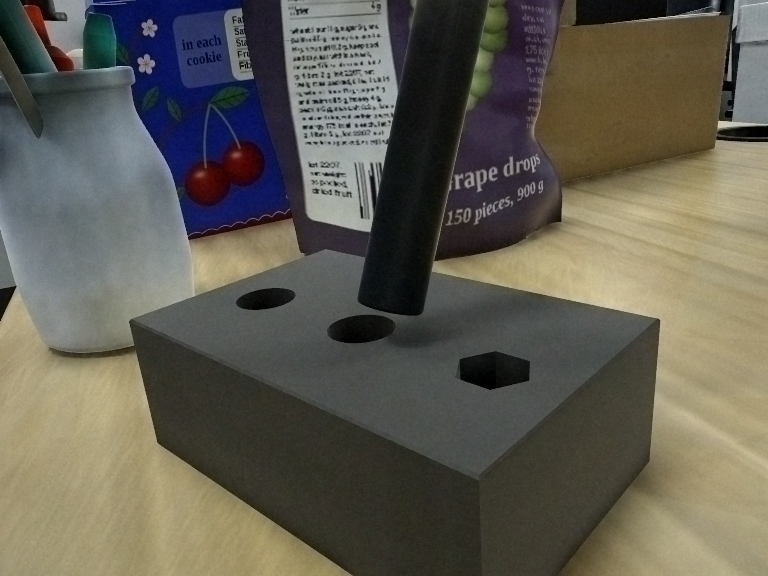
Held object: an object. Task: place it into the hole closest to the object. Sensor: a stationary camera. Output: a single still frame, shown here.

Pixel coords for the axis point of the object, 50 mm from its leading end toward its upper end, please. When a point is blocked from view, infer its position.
[436, 79]
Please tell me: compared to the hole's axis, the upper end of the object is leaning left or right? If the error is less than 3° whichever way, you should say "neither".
Right
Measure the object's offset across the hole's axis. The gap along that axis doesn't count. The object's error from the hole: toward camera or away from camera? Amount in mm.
Toward camera, 7.2 mm.
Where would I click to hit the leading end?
[389, 307]
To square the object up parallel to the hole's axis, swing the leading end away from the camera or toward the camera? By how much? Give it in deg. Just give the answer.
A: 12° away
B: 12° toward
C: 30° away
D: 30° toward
A
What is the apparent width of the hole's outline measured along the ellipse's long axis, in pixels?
70 px
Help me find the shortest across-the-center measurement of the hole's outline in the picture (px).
28 px
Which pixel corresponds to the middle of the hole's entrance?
[361, 328]
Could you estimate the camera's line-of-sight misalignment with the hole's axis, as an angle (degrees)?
66°
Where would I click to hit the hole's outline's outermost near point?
[361, 343]
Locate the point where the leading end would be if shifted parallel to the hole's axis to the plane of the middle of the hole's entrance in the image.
[392, 338]
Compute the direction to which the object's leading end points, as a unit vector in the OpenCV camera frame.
[-0.20, 0.97, 0.13]
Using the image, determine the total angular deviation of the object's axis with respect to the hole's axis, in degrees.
20°
